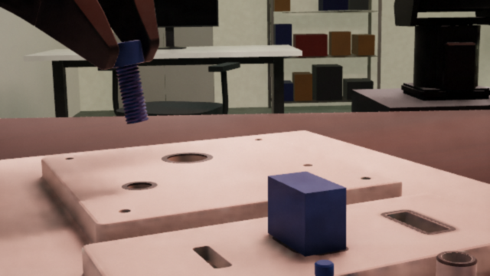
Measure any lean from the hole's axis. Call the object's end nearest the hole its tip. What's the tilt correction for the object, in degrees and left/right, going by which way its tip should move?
9° left
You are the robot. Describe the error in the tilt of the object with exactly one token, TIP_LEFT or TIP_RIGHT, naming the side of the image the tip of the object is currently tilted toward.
TIP_RIGHT
